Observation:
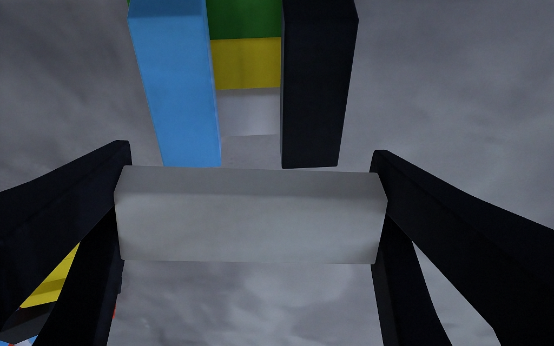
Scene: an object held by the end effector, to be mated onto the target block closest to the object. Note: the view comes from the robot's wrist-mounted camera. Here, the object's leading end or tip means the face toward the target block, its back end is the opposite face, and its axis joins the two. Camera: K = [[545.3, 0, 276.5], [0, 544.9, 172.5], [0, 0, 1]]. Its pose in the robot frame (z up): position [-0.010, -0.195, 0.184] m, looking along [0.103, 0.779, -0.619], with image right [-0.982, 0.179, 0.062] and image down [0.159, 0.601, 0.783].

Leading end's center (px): (251, 201)
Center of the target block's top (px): (246, 65)
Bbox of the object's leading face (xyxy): [123, 163, 378, 234]
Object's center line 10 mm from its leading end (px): (251, 230)
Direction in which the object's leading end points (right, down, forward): [-0.05, -0.53, 0.85]
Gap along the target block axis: 42.3 mm
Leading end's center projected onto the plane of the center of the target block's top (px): (245, 66)

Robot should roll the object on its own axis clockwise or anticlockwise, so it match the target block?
anticlockwise

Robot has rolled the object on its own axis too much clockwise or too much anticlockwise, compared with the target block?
clockwise

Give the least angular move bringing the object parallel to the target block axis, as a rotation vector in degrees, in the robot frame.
[-20, 3, 0]

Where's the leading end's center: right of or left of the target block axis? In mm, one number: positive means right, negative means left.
-0.3

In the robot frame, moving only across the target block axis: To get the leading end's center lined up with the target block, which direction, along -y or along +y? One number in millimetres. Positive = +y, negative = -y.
-0.3

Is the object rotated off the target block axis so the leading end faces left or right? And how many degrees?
1° right

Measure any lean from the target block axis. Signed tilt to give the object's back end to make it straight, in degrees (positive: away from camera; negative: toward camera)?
+20°

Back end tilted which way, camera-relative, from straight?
Toward the camera.

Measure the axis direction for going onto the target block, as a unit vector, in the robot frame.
[0.00, 0.00, -1.00]

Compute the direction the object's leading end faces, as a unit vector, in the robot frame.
[0.05, 0.33, -0.94]
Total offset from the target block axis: 0.4 mm
